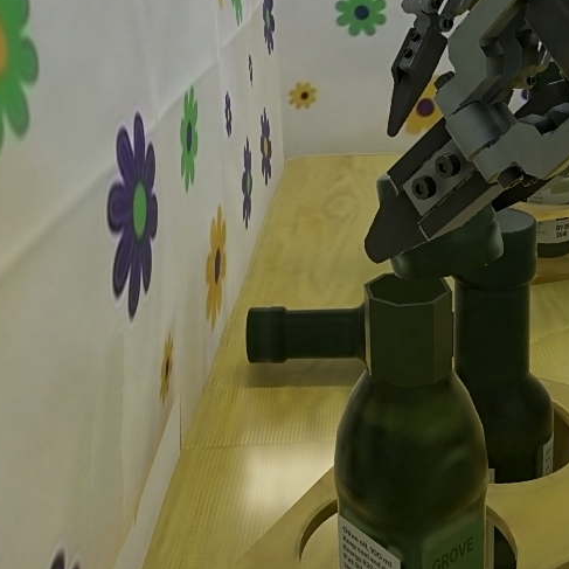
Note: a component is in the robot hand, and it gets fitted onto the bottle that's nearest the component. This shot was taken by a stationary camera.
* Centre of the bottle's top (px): x=407, y=287
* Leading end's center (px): x=449, y=265
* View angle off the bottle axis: 66°
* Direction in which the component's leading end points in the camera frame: [0.22, 0.97, 0.06]
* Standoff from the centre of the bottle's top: 11 mm
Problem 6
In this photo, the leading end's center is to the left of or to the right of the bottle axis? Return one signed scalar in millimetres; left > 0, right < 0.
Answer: -12
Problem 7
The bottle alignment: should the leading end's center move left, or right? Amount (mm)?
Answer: Left, 12 mm
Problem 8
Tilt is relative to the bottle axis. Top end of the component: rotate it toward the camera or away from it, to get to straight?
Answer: Toward
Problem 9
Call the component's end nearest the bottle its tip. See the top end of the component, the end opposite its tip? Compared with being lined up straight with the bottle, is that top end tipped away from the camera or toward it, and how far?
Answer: Away from the camera, 10 degrees.
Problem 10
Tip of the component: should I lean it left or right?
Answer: Left.
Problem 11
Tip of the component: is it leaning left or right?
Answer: Right.
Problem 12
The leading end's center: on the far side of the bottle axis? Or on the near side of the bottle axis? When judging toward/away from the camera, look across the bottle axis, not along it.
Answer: Near side
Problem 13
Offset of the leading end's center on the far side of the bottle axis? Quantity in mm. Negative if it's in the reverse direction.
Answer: -9
